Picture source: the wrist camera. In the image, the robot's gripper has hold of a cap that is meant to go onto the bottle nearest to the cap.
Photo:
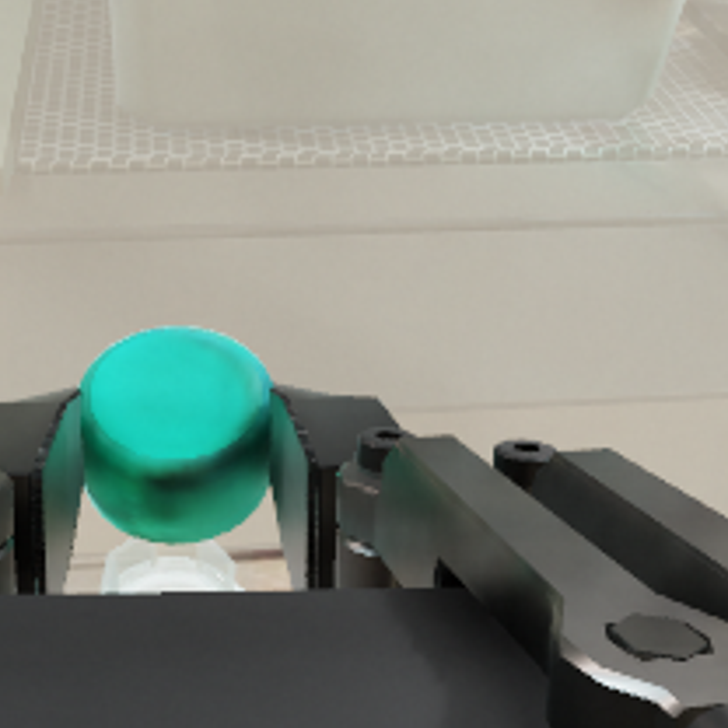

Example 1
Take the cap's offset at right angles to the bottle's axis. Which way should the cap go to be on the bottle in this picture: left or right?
left
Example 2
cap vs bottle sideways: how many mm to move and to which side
2 mm, left
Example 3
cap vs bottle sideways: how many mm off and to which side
2 mm, right
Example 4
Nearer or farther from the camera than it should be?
farther
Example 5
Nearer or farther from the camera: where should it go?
nearer
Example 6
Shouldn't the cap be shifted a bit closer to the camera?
Yes
